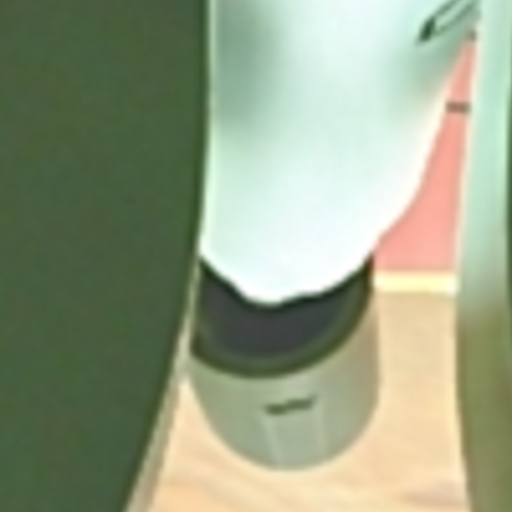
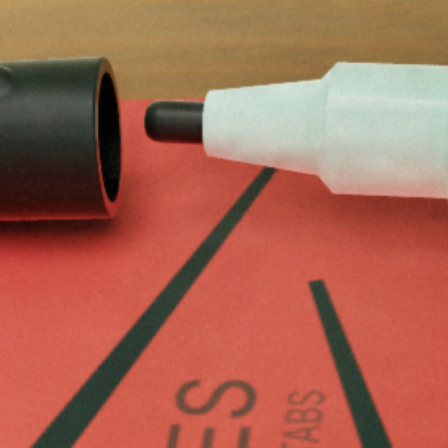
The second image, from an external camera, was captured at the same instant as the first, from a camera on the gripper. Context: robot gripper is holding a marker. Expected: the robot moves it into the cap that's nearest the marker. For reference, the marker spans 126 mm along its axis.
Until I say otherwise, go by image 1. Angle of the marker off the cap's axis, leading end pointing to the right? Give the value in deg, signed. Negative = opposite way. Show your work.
Leading end at [265, 278]
30 mm back along its center line: [296, 128]
If it were straight, that would be at [232, 136]
The difference has a component of 63.9 px to the right
At about 18.25 px/mm, that's 63.9 / 18.25 = 3.5 mm
Its rear end leans asin(3.5 / 30) = 7° that way, so its leading end points to the left
=> -7

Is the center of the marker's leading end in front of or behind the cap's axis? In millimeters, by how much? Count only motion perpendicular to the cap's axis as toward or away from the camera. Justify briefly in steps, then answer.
Image 1: leading end at [265, 278], cap at [261, 266]
Image 2: leading end at [147, 121], cap at [109, 137]
Let g be the gap along the axis, d the offset away from image 1's camera, and s the offset to the right in image 1
s ≈ 0.1 mm
In image 1 it looks -0.8 mm out along the axis: 0.27 g + 0.96 d = -0.8
In image 2 it looks 3.6 mm out along the axis: 0.98 g + 0.11 d - 0.13 s = 3.6
Solving: g = 3.9 mm, d = -1.9 mm
=> In front, 1.9 mm

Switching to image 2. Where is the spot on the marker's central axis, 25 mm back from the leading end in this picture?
[411, 131]

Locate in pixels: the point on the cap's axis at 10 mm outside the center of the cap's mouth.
[214, 134]

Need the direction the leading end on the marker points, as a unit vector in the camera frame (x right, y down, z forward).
[-0.99, -0.06, 0.16]

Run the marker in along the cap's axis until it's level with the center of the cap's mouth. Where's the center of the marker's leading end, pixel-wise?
[106, 122]

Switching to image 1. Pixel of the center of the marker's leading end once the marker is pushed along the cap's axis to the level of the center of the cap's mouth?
[268, 294]
